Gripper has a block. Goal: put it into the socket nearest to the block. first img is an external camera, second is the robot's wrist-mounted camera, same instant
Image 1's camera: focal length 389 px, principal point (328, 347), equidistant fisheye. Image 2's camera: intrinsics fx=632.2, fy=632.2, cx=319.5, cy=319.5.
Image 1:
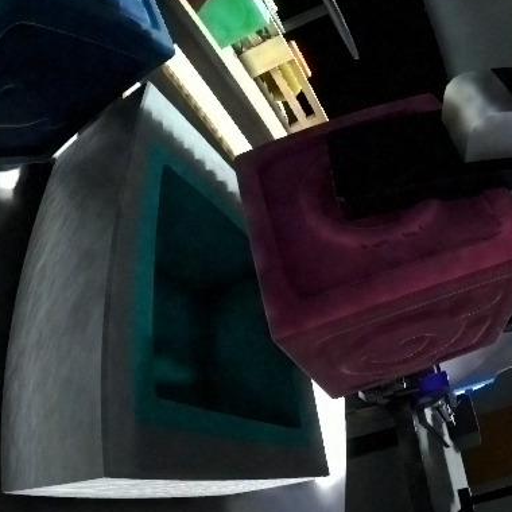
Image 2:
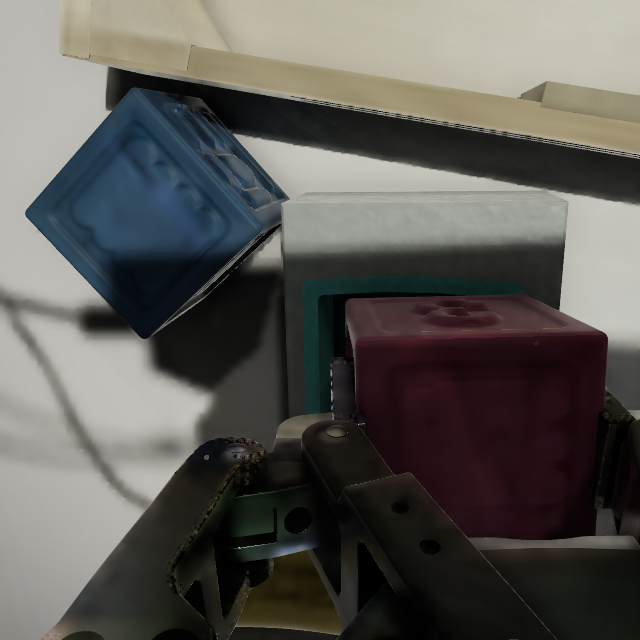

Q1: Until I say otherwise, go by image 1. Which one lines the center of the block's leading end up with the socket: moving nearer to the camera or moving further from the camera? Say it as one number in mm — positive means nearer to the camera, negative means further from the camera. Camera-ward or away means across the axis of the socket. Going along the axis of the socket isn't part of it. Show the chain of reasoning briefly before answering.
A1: Image 1: leading end at (283, 287), socket at (234, 303)
Image 2: leading end at (435, 383), socket at (408, 382)
Let g be the gap along the axis, d the offset away from image 1's camera, and s the offset downward in image 1
s ≈ 1.0 mm
In image 1 it looks 13.6 mm out along the axis: 0.89 g + 0.46 d = 13.6
In image 2 it looks 7.9 mm across the axis (right is positive): 0.79 d + 0.61 s = 7.9
Solving: g = 10.5 mm, d = 9.2 mm
Final answer: 9.2
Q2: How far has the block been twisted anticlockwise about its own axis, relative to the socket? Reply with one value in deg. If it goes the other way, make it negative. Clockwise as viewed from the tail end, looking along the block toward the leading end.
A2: 1
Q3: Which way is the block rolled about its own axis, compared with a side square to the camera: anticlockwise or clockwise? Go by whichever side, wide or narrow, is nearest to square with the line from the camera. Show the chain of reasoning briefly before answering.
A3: Across its leading end, its midline runs from (265, 216) to (308, 380)
Square to the camera, that would run from (250, 195) to (318, 379)
So it's rolled about 32° clockwise
Final answer: clockwise
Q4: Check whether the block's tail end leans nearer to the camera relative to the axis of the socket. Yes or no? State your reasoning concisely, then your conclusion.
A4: If it were straight, the block would be seen about 70° from end-on
It's seen about 81° from end-on
Its tail end leans 81 - 70 = 11° further from the camera, so its leading end points nearer to the camera
Final answer: no
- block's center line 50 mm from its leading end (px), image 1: (461, 227)
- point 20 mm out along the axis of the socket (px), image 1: (305, 274)
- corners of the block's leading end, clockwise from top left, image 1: (230, 155), (290, 260), (331, 402), (270, 343)
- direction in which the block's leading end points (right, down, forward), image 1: [-0.94, 0.33, 0.10]
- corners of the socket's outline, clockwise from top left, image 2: (317, 290), (506, 294), (495, 471), (321, 460)
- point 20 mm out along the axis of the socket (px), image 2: (405, 408)
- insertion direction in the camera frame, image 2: [0.17, -0.27, 0.95]
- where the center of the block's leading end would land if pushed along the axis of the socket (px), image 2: (435, 370)
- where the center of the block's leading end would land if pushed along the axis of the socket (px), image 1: (250, 301)
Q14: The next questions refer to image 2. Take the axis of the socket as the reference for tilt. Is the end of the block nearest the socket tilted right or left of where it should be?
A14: left
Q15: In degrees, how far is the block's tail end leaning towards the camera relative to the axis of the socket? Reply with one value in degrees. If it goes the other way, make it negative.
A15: 5
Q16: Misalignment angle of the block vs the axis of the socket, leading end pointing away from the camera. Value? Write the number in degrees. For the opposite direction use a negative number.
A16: 5
